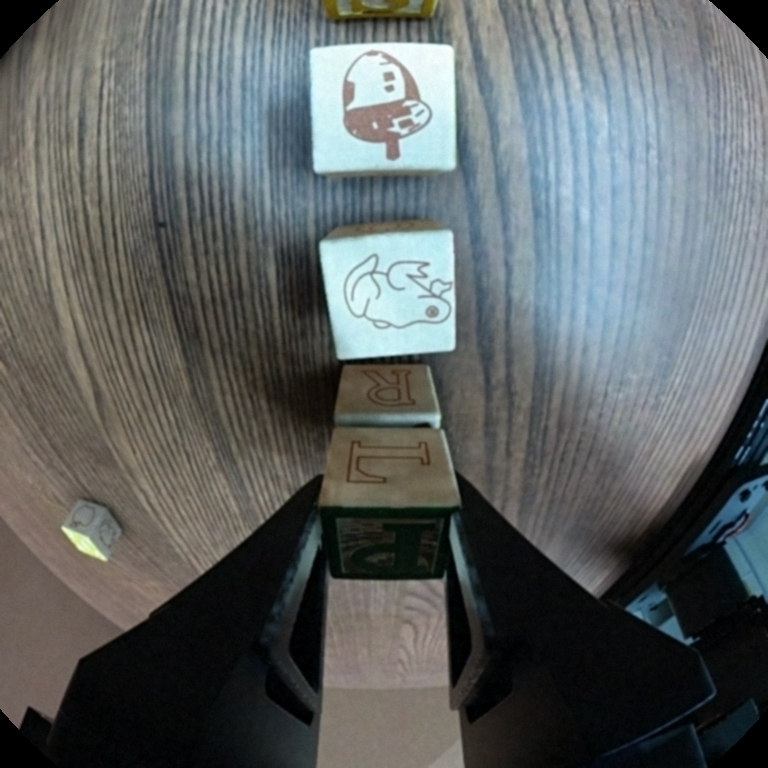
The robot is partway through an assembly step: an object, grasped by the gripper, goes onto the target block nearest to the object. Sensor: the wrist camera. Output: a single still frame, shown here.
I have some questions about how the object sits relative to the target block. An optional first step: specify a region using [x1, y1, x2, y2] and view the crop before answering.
[300, 390, 520, 610]
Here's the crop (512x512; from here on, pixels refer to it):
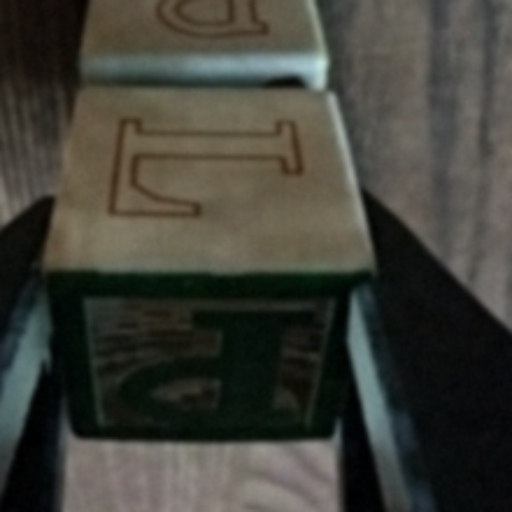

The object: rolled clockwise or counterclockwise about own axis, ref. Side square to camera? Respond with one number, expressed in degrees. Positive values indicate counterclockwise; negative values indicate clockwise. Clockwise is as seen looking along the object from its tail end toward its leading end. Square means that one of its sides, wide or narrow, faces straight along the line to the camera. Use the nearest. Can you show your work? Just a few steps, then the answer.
Across its leading end, its midline runs from (86, 179) to (321, 181)
Square to the camera, that would run from (86, 181) to (322, 178)
So it's rolled about 2° clockwise
So: -2

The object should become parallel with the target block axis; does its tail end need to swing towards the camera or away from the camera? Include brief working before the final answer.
If it were straight, the object would be seen about 46° from end-on
It's seen about 41° from end-on
Its tail end leans 46 - 41 = 5° towards the camera, so its leading end points away from the camera
So: Away

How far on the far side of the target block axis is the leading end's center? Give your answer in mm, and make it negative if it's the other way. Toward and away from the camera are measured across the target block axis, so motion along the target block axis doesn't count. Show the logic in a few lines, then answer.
Leading end at (204, 181), target block at (202, 153)
Gap along the axis ≈ 3.2 mm
Pushed straight on, it lands at (204, 163)
Its miss has a component of 10.1 px away from the camera
Scale that way ≈ 5.56 px/mm
Offset = 10.1 / 5.56 = 1.8 mm
So: 1.8

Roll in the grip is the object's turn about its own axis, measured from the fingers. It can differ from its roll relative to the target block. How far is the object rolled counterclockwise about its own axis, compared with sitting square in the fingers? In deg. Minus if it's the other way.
-2

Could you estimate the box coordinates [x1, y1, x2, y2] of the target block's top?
[75, 59, 330, 229]

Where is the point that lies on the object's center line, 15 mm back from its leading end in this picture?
(205, 267)

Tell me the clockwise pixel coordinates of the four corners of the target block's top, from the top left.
(75, 60), (330, 59), (308, 227), (96, 229)

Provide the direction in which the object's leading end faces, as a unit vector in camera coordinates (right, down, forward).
[0.00, -0.45, 0.89]

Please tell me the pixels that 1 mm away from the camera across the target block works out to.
5.6

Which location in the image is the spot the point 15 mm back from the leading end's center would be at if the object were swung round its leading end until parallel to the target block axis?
(205, 275)

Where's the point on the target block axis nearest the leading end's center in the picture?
(202, 171)

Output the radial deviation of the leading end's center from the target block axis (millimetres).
1.8
